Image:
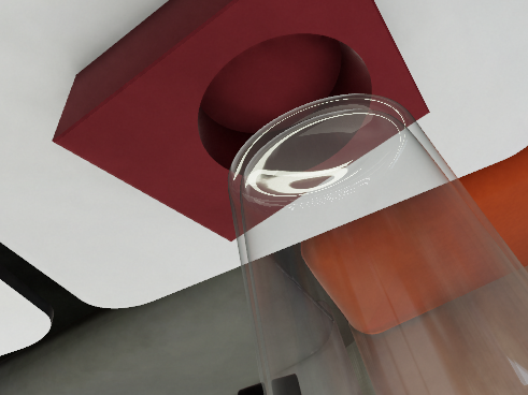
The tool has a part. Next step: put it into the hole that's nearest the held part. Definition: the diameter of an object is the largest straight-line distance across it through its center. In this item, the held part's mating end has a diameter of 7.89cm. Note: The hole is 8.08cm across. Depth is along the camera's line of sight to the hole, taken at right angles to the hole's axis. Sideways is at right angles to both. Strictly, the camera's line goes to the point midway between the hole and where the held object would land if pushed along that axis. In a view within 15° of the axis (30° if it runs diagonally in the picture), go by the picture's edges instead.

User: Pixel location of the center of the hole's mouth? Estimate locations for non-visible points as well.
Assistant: [289, 115]
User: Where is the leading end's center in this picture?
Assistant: [319, 155]
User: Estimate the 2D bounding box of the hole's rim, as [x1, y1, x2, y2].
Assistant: [197, 33, 371, 177]
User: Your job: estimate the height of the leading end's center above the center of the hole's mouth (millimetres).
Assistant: 23.2 mm
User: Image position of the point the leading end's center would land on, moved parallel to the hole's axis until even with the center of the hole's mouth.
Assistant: [301, 120]
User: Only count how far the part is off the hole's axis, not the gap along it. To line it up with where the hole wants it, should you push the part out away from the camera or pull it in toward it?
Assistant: Pull in
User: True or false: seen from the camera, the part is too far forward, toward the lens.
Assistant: False
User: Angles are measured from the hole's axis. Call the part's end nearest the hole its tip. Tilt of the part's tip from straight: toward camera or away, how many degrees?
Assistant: Toward, 10°
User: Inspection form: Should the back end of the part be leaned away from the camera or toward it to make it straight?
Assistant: The back end should be leaned 10° toward the camera.
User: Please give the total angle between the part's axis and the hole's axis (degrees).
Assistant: 10°
